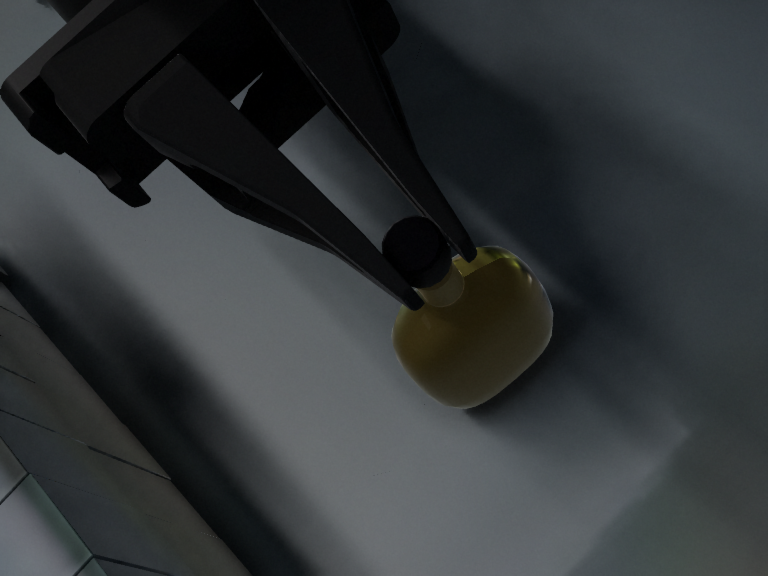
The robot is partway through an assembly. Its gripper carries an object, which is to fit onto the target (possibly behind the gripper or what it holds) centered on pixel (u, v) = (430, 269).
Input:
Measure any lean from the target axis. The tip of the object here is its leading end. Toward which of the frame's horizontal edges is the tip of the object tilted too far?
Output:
Toward the top edge
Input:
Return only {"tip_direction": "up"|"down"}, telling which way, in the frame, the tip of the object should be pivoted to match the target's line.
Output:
{"tip_direction": "down"}
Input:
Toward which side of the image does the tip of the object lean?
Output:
Left
